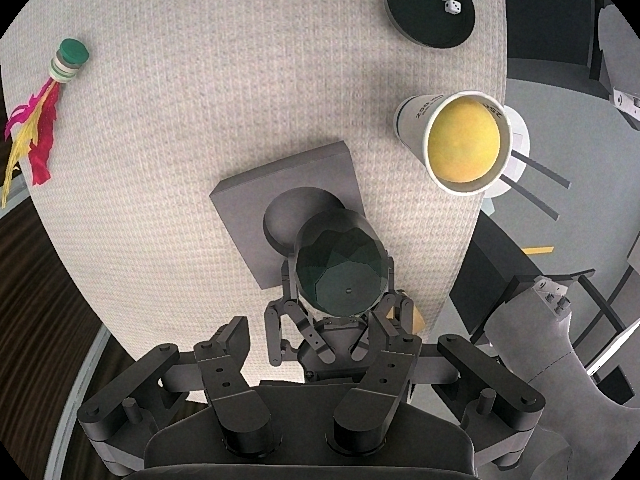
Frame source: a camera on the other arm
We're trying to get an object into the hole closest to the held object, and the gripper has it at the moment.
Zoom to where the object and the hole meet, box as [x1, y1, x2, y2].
[220, 120, 450, 350]
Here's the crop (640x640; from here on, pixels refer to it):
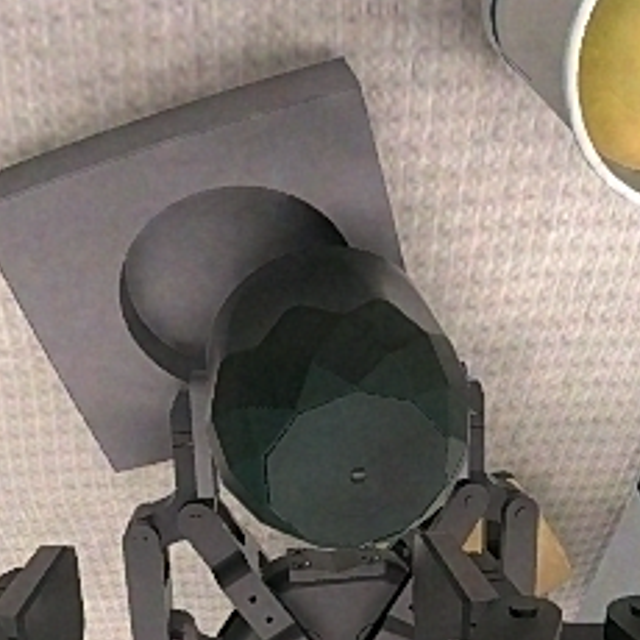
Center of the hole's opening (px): [239, 297]
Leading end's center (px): [325, 358]
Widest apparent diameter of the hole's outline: 240 px
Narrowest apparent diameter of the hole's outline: 206 px
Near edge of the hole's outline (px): [225, 185]
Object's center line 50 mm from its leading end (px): [347, 440]
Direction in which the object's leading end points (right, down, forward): [-0.06, -0.40, 0.92]
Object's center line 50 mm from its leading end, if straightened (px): [343, 467]
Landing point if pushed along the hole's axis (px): [322, 341]
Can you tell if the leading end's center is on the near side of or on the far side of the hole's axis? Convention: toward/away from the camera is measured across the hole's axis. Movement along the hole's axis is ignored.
Far side
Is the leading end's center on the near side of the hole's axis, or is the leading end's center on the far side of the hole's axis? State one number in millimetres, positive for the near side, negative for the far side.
-20.2
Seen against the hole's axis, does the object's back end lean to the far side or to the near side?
Near side
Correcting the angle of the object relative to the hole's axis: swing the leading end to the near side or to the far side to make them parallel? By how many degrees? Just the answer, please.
Near side, 11°
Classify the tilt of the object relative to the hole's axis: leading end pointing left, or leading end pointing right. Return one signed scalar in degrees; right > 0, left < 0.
-1
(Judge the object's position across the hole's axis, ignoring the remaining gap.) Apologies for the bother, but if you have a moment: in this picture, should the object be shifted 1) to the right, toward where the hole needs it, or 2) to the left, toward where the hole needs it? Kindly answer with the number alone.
2
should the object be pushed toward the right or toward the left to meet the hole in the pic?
toward the left
